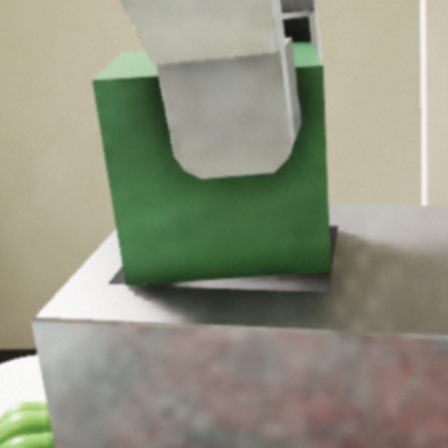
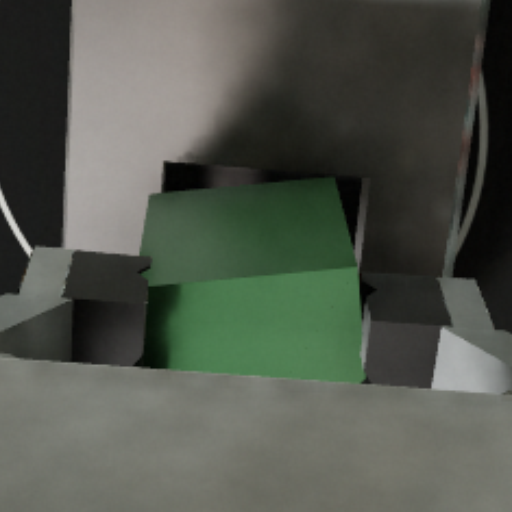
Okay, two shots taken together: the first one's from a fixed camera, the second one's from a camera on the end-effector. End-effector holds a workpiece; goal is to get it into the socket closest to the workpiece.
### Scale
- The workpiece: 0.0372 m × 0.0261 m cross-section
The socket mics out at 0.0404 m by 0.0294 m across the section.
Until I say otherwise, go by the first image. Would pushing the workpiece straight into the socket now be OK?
No. Twist the workpiece 10.2 deg clockwise, as seen from its rear end. Then slide it straight in.
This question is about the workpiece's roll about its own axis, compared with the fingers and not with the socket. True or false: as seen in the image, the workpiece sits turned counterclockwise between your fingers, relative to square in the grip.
True
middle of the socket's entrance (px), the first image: (232, 252)
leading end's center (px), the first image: (231, 247)
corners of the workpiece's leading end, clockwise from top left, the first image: (146, 227), (318, 215), (331, 271), (125, 286)
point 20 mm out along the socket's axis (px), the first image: (226, 156)
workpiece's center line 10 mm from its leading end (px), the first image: (226, 200)
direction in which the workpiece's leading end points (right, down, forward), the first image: [0.05, 0.93, 0.37]
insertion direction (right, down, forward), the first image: [0.03, 0.93, 0.36]
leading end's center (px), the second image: (254, 307)
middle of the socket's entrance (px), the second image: (254, 303)
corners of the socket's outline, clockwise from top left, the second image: (162, 160), (370, 178), (339, 435), (146, 420)
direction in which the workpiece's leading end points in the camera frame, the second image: [-0.03, -0.38, 0.93]
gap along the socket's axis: 1.1 mm
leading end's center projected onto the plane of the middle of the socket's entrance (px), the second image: (253, 304)
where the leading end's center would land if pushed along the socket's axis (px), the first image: (231, 252)
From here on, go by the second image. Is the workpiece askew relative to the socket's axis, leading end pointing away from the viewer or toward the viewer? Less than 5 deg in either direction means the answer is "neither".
neither
